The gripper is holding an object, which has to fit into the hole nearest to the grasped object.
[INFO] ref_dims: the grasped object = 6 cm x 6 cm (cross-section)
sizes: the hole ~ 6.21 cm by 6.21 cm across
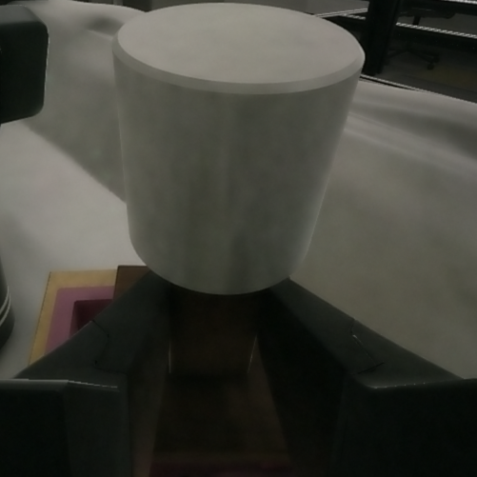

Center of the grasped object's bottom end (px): (205, 354)
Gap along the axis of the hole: 5.8 mm
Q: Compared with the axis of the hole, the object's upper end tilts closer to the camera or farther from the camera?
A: Closer
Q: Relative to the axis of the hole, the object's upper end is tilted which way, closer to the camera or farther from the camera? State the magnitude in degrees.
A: 7 deg closer
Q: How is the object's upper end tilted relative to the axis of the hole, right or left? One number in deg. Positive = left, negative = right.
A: 1
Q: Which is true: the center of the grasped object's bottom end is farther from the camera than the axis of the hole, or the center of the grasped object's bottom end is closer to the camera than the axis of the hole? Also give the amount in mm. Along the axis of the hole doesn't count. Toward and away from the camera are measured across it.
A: 2.0 mm farther
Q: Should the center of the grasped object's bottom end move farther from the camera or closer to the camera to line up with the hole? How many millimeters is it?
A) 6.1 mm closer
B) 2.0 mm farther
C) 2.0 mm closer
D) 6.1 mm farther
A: C
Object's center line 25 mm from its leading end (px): (210, 305)
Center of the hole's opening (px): (164, 368)
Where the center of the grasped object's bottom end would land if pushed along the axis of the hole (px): (204, 366)
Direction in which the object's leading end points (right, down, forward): [-0.02, 0.77, 0.64]
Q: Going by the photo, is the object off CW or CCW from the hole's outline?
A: It's off 6° CW.
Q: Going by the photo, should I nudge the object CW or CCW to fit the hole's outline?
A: Nudge it 6° CCW.
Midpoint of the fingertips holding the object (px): (211, 287)
